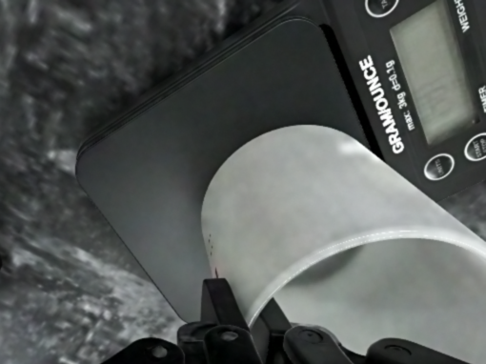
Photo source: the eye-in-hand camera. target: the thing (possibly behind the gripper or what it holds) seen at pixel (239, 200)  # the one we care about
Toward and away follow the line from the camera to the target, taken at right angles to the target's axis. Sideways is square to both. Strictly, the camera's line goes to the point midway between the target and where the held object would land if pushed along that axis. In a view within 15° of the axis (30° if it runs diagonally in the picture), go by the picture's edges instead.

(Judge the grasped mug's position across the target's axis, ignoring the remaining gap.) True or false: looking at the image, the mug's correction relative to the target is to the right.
False
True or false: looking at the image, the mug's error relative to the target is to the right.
True
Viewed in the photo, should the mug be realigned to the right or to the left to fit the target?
Left
